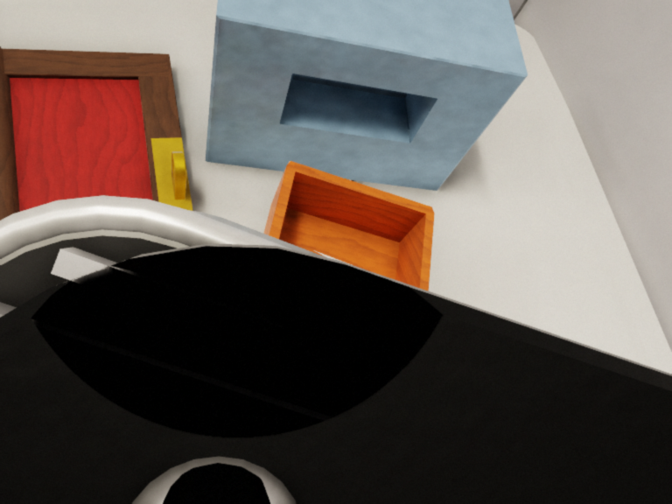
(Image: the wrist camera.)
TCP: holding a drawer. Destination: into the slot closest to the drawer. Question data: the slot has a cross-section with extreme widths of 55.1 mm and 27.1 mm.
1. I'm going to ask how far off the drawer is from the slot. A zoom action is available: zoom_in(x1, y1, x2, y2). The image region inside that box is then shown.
zoom_in(190, 0, 490, 300)
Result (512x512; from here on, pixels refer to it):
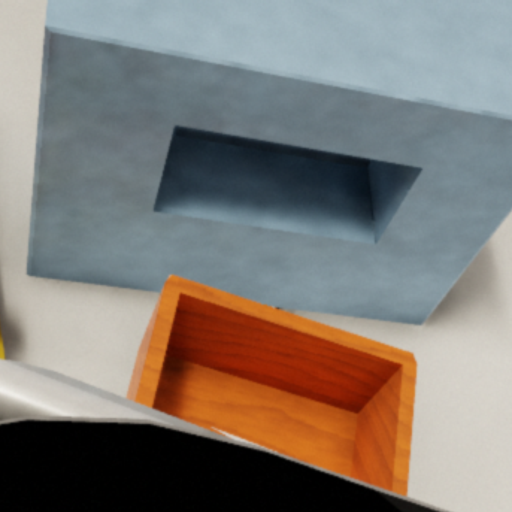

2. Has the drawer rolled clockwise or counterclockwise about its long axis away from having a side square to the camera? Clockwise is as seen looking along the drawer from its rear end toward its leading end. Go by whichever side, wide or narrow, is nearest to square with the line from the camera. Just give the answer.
Clockwise

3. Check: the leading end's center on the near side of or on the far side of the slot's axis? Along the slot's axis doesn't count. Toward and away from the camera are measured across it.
Far side

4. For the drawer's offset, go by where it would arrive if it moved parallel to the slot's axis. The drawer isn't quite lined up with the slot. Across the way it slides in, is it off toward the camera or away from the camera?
away

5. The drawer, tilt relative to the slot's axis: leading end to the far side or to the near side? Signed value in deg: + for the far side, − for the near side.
4

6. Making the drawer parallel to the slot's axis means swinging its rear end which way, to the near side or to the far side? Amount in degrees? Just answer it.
4° to the far side

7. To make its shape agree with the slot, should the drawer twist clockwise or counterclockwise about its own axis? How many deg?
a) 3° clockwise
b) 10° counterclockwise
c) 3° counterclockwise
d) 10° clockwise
c

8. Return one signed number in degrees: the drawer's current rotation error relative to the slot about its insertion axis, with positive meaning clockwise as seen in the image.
3

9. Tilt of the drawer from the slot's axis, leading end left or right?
Right
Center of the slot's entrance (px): (284, 190)
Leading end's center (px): (276, 344)
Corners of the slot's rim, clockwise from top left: (174, 125), (423, 168), (376, 244), (152, 211)
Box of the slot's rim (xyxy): [152, 125, 423, 244]
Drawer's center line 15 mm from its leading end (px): (265, 404)
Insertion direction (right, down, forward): [-0.03, -0.89, 0.45]
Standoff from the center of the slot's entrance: 37.3 mm
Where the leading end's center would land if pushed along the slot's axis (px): (268, 205)
